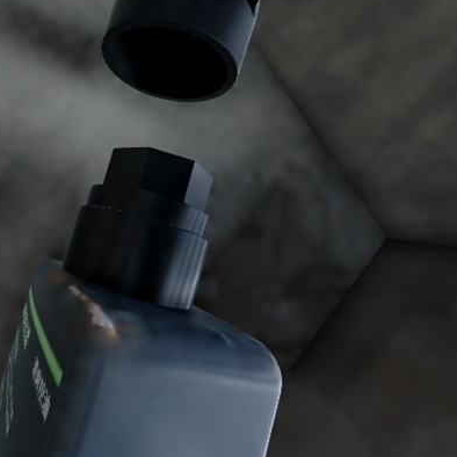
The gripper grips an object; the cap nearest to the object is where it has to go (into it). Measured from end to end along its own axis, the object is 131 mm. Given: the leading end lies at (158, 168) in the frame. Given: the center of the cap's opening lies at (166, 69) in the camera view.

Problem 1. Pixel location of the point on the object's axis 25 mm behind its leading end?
(129, 269)
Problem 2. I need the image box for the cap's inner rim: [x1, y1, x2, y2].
[109, 26, 227, 98]
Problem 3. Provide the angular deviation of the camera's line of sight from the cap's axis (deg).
62
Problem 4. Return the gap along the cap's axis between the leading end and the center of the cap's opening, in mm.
20.7
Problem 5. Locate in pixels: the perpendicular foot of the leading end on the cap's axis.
(138, 158)
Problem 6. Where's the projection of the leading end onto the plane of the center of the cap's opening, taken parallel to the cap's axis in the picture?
(184, 84)
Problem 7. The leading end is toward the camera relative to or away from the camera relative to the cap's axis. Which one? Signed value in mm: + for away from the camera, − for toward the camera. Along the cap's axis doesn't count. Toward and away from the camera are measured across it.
4.4
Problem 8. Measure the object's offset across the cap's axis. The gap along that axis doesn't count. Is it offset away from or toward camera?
Away
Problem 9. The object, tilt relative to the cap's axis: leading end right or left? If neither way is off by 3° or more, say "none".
none
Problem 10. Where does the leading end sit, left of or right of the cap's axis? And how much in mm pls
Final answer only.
5.1 mm right
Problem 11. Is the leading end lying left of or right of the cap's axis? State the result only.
right
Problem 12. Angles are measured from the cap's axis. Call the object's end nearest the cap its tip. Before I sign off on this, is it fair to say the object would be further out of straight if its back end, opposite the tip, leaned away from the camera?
No
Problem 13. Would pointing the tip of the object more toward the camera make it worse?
No
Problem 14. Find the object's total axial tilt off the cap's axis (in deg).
6
